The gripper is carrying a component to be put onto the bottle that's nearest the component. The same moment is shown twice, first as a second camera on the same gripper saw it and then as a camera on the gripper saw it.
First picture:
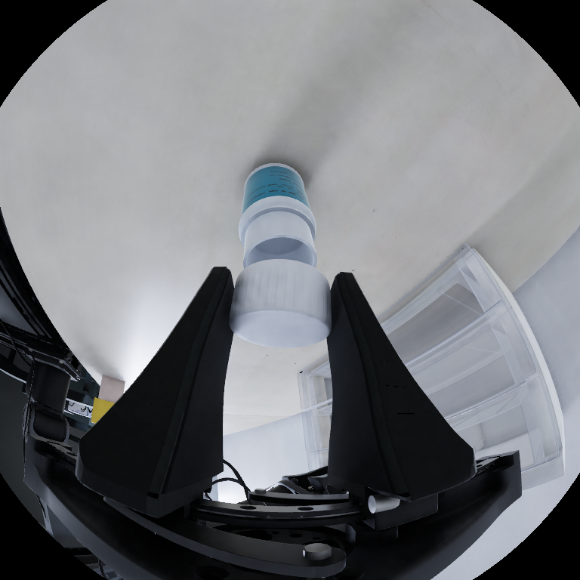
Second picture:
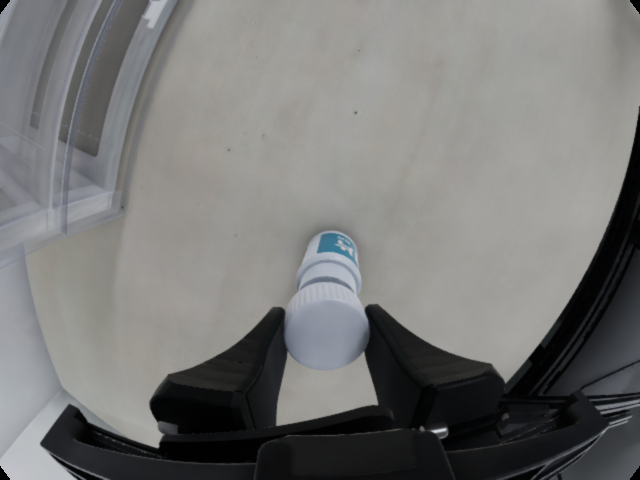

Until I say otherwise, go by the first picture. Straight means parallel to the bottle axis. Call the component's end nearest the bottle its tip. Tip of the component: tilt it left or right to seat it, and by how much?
Left by 8°
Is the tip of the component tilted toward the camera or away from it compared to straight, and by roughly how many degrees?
Toward the camera, 6°
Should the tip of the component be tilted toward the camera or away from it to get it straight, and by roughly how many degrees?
Away from the camera, 6°
